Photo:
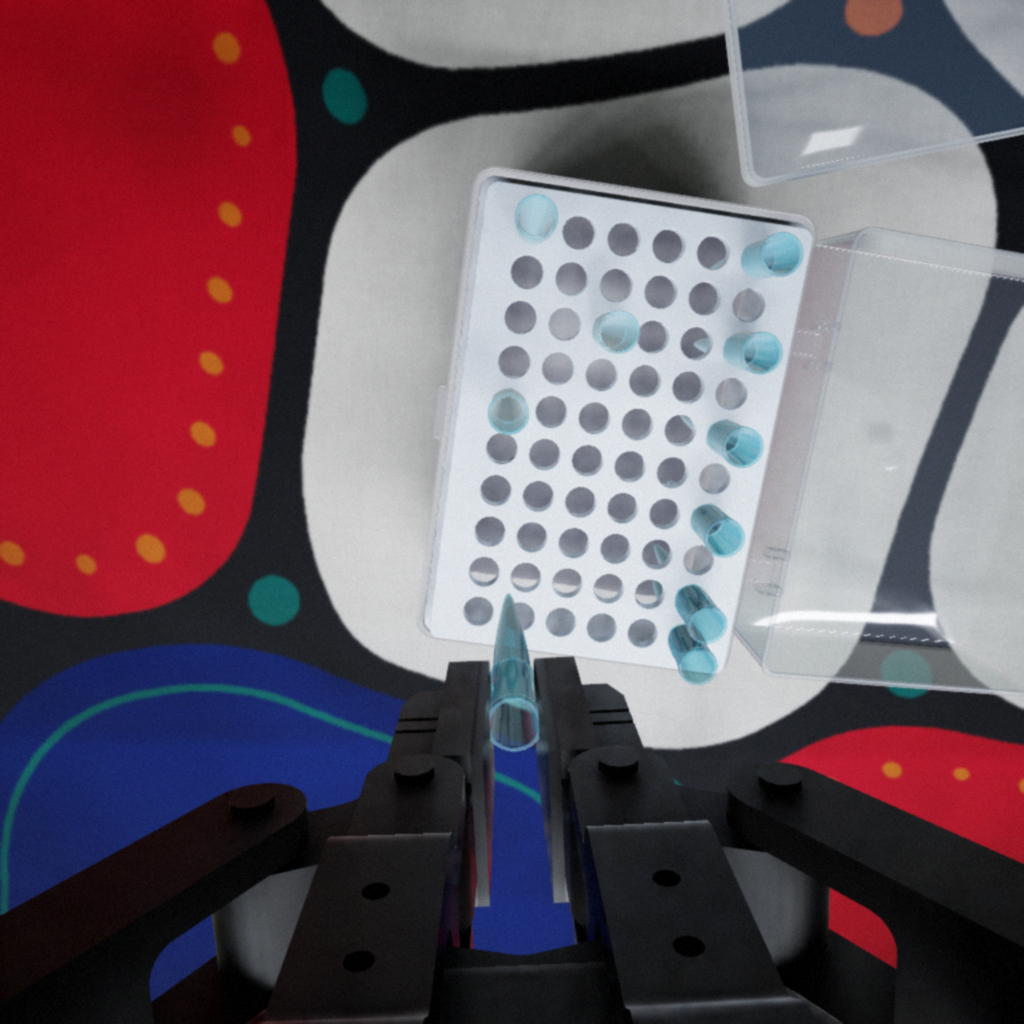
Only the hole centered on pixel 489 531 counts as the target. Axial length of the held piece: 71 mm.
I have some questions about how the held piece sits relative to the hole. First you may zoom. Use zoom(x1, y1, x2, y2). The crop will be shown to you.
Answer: zoom(380, 440, 570, 630)
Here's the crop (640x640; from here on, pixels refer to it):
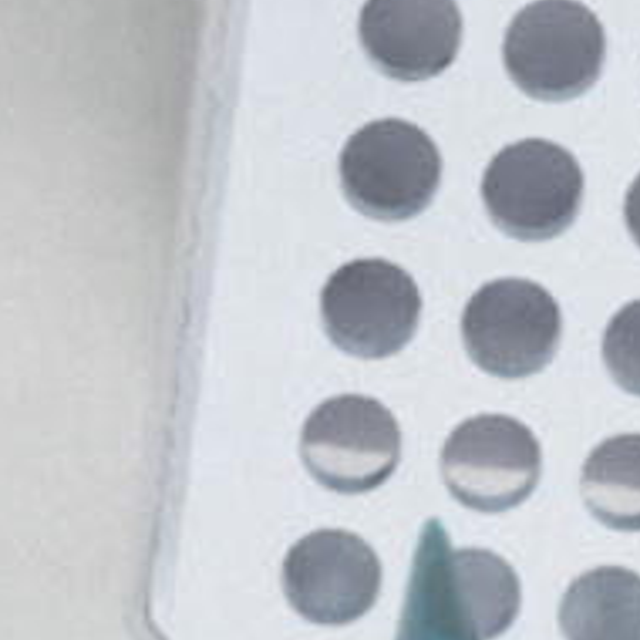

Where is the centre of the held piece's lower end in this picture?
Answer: (433, 526)

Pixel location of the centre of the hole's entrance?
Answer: (370, 307)

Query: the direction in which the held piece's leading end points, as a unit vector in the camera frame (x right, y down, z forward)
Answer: [-0.02, -0.19, 0.98]

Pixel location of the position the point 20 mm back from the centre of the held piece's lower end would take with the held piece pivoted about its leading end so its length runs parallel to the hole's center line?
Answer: (435, 624)

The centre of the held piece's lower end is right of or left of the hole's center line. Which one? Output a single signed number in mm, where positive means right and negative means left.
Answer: 4.6

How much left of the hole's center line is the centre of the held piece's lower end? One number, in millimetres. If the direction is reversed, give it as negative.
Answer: -4.6

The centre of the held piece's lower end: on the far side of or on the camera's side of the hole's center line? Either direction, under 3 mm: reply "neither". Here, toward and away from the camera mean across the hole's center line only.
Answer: far side

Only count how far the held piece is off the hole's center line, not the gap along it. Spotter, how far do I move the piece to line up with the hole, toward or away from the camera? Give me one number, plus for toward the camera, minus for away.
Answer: +11.4 mm

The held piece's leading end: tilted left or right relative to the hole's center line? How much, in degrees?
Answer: 0 degrees

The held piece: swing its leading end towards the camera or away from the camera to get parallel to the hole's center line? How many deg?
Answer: towards, 2 degrees

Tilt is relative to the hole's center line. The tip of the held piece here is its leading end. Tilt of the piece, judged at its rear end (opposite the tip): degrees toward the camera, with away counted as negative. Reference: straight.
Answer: 2°
